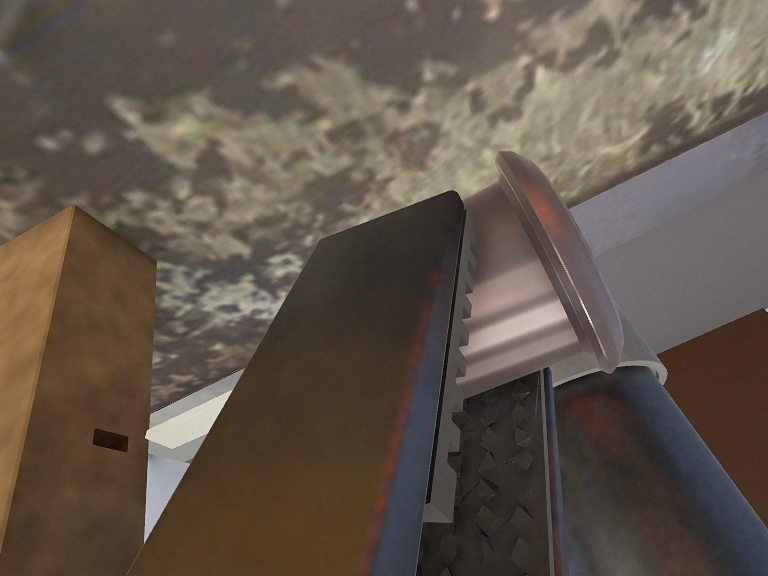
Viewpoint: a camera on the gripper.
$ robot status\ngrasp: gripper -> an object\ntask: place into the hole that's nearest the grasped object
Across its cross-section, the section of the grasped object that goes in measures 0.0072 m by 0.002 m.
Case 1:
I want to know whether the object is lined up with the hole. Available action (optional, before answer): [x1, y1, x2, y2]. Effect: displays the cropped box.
[40, 350, 240, 550]
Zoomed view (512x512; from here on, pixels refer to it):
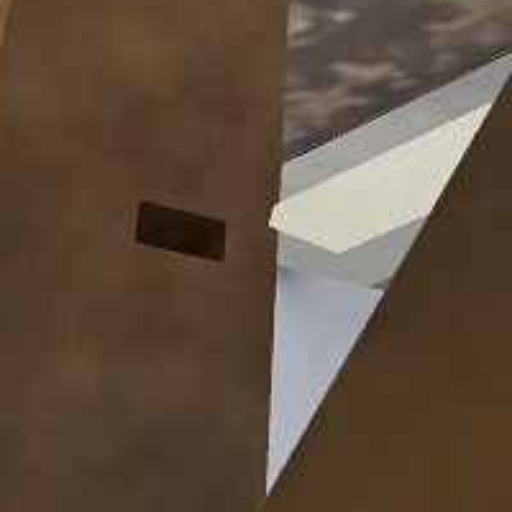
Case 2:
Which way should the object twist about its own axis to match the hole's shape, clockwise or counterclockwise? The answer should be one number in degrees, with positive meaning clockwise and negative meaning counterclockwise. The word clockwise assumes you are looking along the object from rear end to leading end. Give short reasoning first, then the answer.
Across its leading end, its midline runs from (303,241) to (309,219)
Matched to the hole, that would run from (305,241) to (307,218)
So it's rolled about 10° clockwise
Final answer: -10
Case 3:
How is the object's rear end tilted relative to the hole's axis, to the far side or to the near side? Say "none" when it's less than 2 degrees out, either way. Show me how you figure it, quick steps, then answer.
Leading end at (306,230)
10 mm back along its center line: (392,190)
If it were straight, that would be at (404,185)
The difference has a component of 12.0 px to the near side
At about 7.92 px/mm, that's 12.0 / 7.92 = 1.5 mm
Its rear end leans asin(1.5 / 10) = 9° that way, so its leading end points to the far side
Final answer: Near side
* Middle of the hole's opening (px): (182,231)
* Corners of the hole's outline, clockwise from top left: (139,199), (226,222), (223,263), (134,242)
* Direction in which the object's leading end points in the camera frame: [-0.86, 0.43, 0.29]
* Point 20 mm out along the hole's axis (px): (373,143)
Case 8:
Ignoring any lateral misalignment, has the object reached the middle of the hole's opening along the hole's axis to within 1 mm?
No
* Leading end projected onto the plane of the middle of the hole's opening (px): (198,279)
